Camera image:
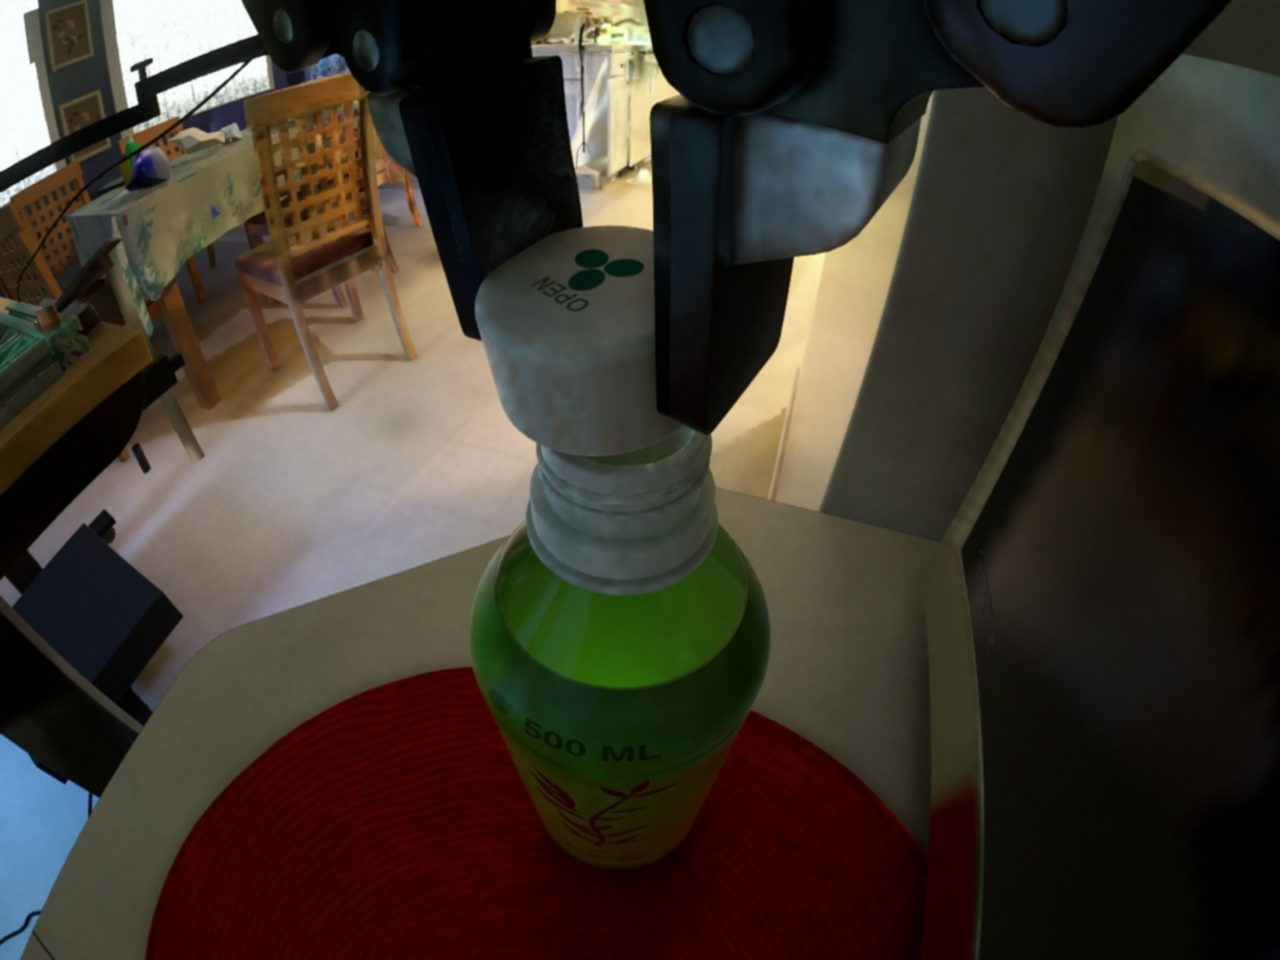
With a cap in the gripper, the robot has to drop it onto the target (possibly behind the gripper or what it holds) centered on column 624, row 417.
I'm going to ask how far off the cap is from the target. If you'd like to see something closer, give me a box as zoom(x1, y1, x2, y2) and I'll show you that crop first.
zoom(410, 160, 830, 580)
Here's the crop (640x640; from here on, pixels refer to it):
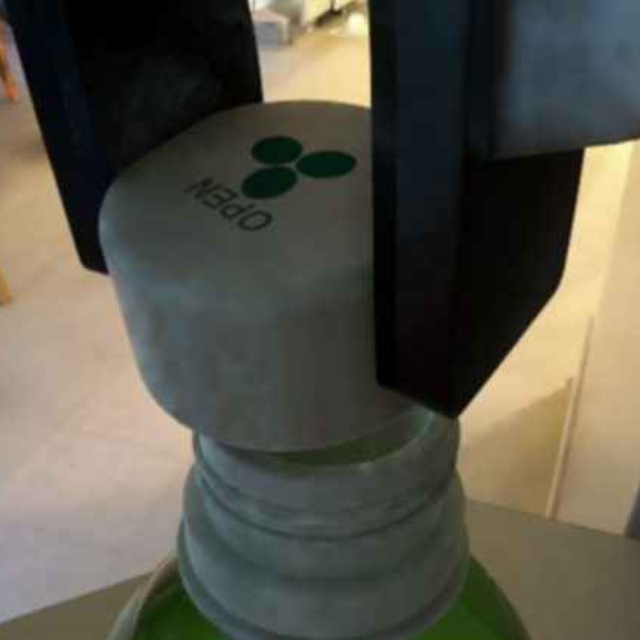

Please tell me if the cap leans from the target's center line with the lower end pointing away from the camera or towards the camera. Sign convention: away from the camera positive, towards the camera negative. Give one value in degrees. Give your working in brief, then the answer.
If it were straight, the cap would be seen about 56° from end-on
It's seen about 48° from end-on
Its back end leans 56 - 48 = 8° towards the camera, so its lower end points away from the camera
Answer: 8

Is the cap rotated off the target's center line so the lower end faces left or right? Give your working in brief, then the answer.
Lower end at (296, 333)
10 mm back along its center line: (285, 249)
If it were straight, that would be at (296, 239)
The difference has a component of 10.8 px left
At about 11.6 px/mm, that's 10.8 / 11.6 = 0.9 mm
Its back end leans asin(0.9 / 10) = 5° that way, so its lower end points right
Answer: Right

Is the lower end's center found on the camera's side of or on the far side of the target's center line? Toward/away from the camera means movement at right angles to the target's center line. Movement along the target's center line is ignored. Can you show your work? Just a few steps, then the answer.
Lower end at (296, 333), target at (326, 392)
Gap along the axis ≈ 5.4 mm
Pushed straight on, it lands at (296, 380)
Its miss has a component of 11.8 px away from the camera
Scale that way ≈ 6.29 px/mm
Offset = 11.8 / 6.29 = 1.9 mm
Answer: Far side
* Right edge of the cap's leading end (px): (457, 325)
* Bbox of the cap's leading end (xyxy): [140, 238, 457, 458]
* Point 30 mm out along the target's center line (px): (334, 87)
